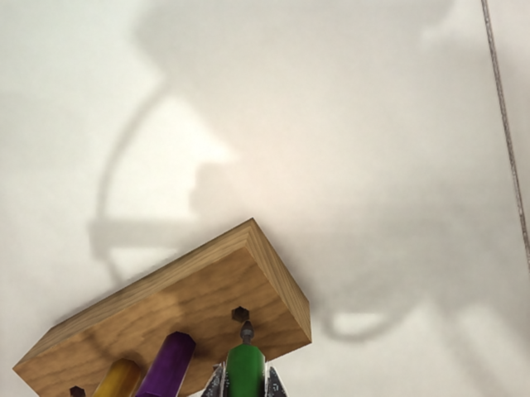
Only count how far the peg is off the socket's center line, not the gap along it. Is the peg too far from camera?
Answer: Yes
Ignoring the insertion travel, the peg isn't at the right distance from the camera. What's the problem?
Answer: It's too far from the camera.
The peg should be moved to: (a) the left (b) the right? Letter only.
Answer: a
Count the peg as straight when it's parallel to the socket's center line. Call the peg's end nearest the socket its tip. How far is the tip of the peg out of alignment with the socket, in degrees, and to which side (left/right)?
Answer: 5 degrees, left
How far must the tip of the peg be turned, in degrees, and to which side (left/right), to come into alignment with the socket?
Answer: 5 degrees, right
